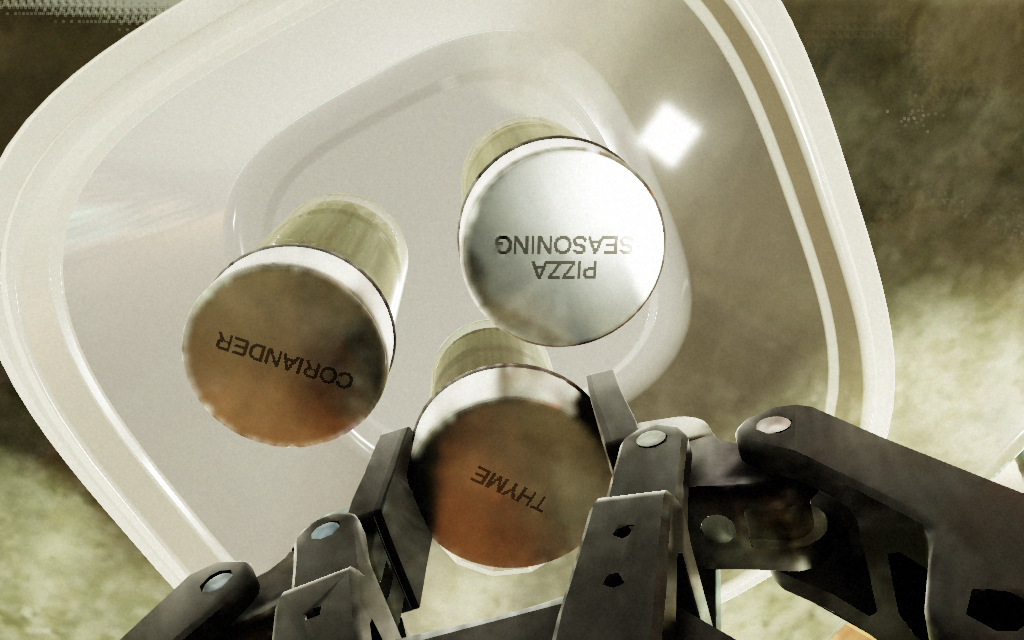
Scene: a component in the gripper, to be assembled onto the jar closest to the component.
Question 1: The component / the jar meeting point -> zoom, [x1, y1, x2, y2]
[300, 120, 820, 640]
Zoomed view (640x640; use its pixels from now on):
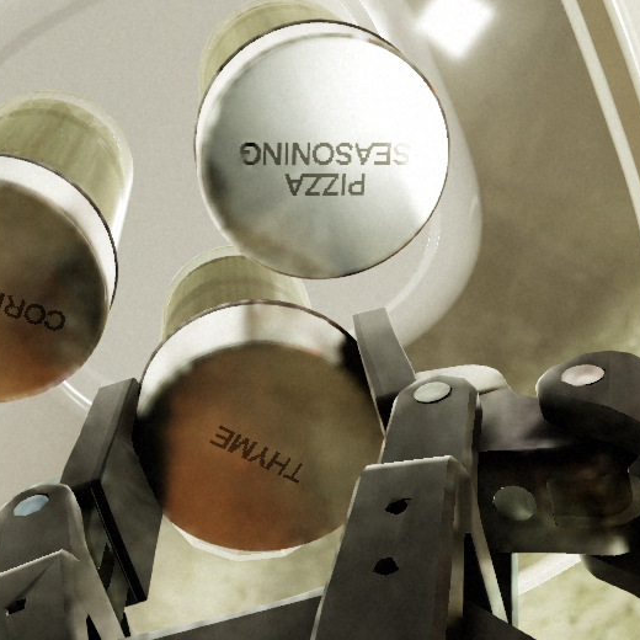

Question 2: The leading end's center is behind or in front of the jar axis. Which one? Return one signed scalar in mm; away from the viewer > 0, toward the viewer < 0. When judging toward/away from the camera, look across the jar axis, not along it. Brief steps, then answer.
Leading end at (258, 406), jar at (253, 484)
Gap along the axis ≈ 5.3 mm
Pushed straight on, it lands at (256, 392)
Its miss has a component of 91.0 px toward the viewer
Scale that way ≈ 4.42 px/mm
Offset = 91.0 / 4.42 = 20.6 mm
Answer: -20.6

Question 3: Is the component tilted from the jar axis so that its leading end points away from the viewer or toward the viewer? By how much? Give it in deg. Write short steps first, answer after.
If it were straight, the component would be seen about 31° from end-on
It's seen about 33° from end-on
Its rear end leans 33 - 31 = 2° away from the viewer, so its leading end points toward the viewer
Answer: 2° toward
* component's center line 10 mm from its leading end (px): (259, 439)
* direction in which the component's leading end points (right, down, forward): [-0.01, -0.39, 0.92]
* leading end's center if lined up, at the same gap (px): (255, 501)
